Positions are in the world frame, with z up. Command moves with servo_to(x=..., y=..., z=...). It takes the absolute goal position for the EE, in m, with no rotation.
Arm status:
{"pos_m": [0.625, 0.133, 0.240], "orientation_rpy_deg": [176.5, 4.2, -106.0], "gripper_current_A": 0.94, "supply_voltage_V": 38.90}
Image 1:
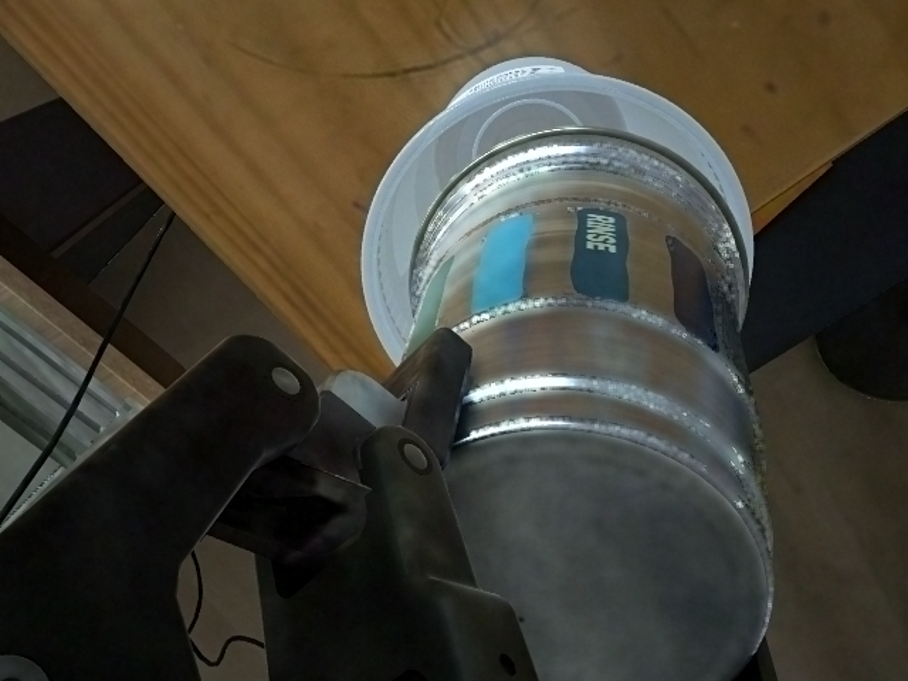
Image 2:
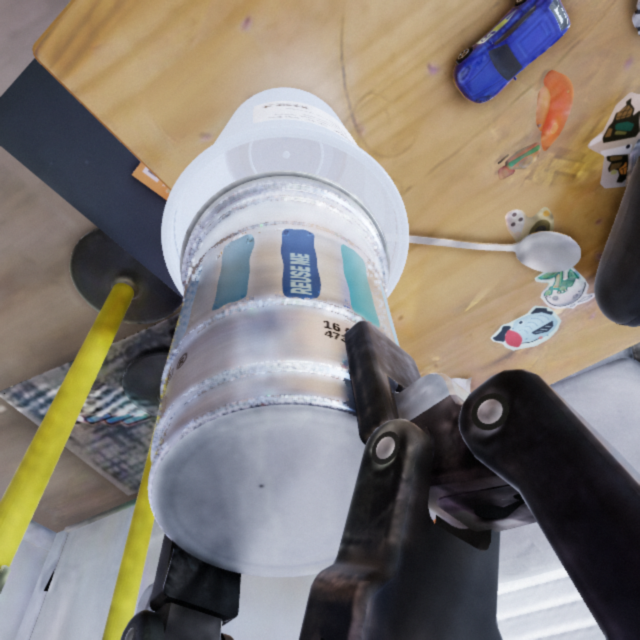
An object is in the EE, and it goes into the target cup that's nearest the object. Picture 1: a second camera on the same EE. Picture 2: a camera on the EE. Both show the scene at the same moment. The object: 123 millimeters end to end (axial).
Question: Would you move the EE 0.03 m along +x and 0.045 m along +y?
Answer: servo_to(x=0.655, y=0.178, z=0.240)
